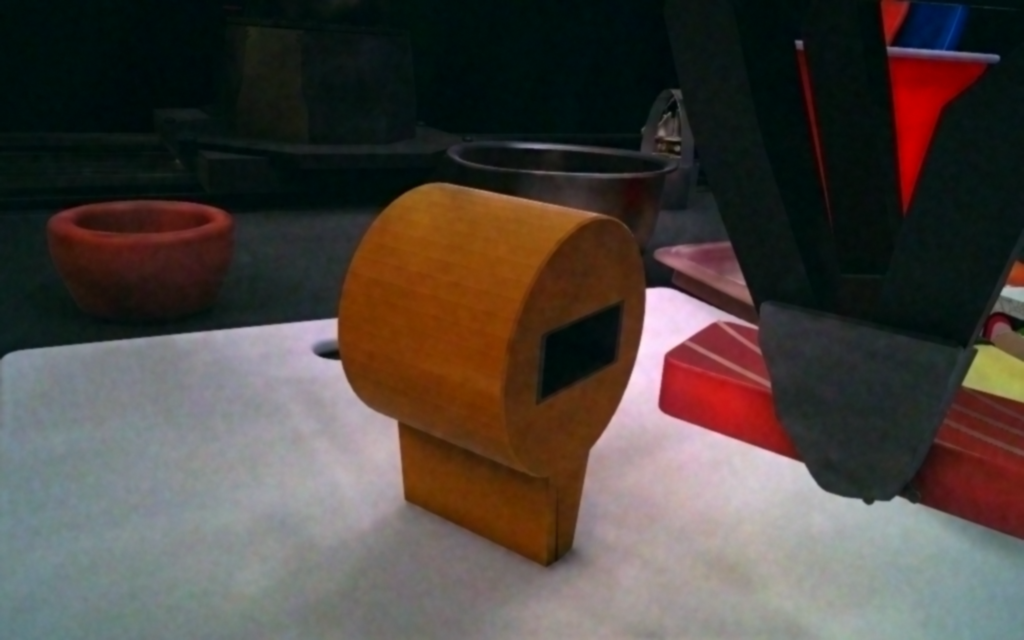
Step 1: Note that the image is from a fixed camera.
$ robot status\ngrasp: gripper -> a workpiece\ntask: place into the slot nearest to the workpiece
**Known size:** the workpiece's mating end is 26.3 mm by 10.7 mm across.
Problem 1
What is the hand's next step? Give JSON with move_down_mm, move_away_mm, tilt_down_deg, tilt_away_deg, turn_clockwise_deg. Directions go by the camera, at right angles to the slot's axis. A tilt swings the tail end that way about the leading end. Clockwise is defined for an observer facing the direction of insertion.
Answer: {"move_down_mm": 3.5, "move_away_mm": -0.4, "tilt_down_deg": -1, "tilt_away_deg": 0, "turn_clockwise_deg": 3}
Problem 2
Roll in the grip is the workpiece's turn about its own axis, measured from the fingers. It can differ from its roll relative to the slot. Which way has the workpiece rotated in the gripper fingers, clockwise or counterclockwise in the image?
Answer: Counterclockwise
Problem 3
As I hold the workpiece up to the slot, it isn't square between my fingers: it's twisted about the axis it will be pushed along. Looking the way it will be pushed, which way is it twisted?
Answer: Counterclockwise
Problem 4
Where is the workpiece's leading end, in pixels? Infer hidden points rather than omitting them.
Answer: (685,361)
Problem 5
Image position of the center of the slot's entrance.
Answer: (582,349)
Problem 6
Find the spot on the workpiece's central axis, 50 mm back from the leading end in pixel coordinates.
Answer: (973,450)
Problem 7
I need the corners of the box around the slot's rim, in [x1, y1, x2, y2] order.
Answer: [540, 304, 620, 399]
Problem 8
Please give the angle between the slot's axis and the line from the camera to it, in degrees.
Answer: 63 degrees
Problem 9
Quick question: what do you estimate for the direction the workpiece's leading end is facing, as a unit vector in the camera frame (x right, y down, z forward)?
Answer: [-0.81, -0.26, 0.53]
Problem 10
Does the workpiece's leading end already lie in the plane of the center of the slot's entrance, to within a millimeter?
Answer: no
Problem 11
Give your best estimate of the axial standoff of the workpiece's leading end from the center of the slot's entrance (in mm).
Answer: 21.6 mm
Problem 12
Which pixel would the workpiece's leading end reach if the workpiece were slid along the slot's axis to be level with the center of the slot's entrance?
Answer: (588,333)
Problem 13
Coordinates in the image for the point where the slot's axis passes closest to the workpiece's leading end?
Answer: (679,378)
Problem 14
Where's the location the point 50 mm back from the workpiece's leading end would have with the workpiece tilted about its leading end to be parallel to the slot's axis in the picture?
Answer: (975,445)
